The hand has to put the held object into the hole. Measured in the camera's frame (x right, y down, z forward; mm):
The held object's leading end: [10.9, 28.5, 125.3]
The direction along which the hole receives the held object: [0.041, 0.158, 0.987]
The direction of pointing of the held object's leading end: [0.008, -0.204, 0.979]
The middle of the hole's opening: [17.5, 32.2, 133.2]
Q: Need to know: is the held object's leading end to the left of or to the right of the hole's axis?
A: Left
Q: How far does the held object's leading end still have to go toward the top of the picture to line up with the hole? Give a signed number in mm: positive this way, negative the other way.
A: -2.5
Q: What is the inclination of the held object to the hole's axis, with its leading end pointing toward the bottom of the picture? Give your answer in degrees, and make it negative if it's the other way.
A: -21
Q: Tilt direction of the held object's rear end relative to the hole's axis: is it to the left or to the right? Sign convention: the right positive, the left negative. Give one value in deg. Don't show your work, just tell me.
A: +2
